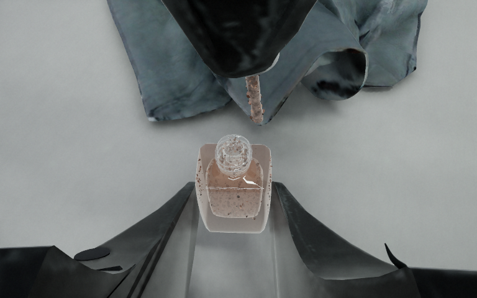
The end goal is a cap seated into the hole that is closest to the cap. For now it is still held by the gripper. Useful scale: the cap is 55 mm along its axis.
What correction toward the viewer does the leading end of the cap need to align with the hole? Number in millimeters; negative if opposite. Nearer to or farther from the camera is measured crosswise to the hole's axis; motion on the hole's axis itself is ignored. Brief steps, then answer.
Bottom at (256, 119), hole at (233, 146)
Gap along the axis ≈ 7.2 mm
Pushed straight in, it lands at (255, 134)
Its miss has a component of 13.1 px away from the viewer
Scale that way ≈ 2.51 px/mm
Offset = 13.1 / 2.51 = 5.2 mm
Answer: 5.2
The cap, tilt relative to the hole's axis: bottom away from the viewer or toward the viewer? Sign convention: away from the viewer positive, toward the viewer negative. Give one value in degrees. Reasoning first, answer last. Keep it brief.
If it were straight, the cap would be seen about 41° from end-on
It's seen about 39° from end-on
Its rear end leans 41 - 39 = 2° toward the viewer, so its bottom points away from the viewer
Answer: 2
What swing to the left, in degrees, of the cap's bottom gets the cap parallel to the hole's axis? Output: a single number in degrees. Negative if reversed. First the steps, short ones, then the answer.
Bottom at (256, 119)
10 mm back along its center line: (253, 97)
If it were straight, that would be at (258, 96)
The difference has a component of 4.9 px to the left
At about 3.56 px/mm, that's 4.9 / 3.56 = 1.4 mm
Its rear end leans asin(1.4 / 10) = 8° that way, so its bottom points to the right
Answer: 8
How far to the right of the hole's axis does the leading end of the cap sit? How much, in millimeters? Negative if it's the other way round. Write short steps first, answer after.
Bottom at (256, 119), hole at (233, 146)
Gap along the axis ≈ 7.2 mm
Pushed straight in, it lands at (255, 134)
Its miss has a component of 22.1 px to the right
Scale that way ≈ 3.15 px/mm
Offset = 22.1 / 3.15 = 7.0 mm
Answer: 7.0
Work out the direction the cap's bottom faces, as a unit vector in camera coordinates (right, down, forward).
[0.13, 0.56, 0.82]
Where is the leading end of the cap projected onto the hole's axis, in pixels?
(233, 132)
